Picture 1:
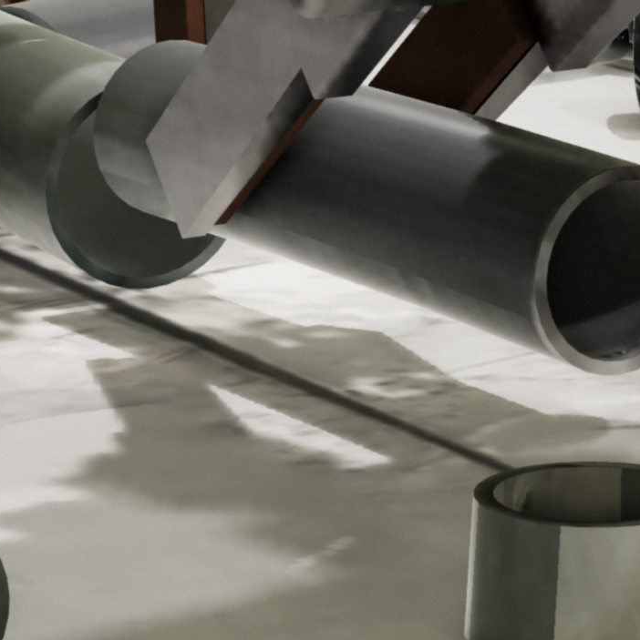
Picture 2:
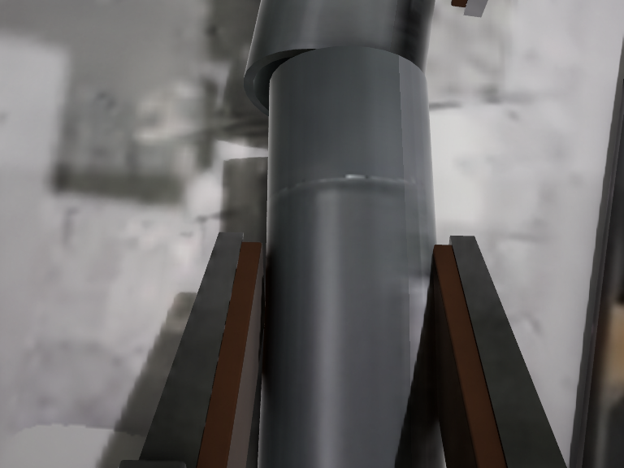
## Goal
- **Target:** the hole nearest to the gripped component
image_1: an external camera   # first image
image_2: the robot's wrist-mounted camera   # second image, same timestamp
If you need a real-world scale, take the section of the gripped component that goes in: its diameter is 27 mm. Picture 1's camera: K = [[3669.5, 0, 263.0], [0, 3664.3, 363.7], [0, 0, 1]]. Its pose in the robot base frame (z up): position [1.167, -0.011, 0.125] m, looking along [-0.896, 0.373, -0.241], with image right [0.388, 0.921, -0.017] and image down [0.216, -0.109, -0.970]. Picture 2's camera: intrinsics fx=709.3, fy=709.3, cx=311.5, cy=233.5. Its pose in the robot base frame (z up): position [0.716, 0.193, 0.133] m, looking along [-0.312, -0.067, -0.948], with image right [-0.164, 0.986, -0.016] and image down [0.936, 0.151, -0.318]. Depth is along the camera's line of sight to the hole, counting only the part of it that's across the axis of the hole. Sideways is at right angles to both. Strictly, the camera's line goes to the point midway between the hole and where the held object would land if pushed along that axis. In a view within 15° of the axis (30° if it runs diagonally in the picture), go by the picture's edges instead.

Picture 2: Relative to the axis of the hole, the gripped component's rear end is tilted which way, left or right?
Right
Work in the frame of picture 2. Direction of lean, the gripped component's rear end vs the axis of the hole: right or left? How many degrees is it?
Right, 8°
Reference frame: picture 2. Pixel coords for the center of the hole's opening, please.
(331, 97)
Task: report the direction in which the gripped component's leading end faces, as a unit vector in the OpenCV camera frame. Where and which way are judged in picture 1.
[-0.51, -0.21, 0.83]
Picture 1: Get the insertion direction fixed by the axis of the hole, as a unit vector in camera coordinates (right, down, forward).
[-0.39, -0.23, 0.89]
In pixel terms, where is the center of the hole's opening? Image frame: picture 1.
(145, 183)
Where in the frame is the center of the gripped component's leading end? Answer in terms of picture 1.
(171, 127)
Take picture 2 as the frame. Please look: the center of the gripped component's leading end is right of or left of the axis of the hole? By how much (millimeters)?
Right, 2.7 mm
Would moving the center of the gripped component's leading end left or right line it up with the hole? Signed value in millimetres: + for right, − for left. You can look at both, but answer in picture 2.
-2.7
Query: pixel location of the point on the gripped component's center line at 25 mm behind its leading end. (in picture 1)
(255, 154)
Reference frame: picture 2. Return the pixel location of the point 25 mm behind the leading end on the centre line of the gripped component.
(346, 228)
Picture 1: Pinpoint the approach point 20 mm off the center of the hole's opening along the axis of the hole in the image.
(194, 208)
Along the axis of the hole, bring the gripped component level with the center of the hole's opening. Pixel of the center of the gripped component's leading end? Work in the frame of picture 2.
(350, 75)
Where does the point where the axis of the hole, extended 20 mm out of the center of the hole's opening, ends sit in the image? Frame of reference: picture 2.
(313, 198)
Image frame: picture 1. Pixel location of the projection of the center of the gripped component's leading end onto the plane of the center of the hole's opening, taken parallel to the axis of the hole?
(164, 124)
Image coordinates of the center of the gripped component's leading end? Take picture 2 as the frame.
(348, 89)
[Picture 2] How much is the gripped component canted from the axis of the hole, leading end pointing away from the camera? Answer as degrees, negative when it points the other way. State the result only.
1
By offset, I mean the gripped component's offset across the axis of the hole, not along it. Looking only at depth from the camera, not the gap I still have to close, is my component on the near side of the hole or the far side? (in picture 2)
It's on the near side.
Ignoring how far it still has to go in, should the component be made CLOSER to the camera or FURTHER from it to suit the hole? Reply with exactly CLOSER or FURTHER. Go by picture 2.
FURTHER
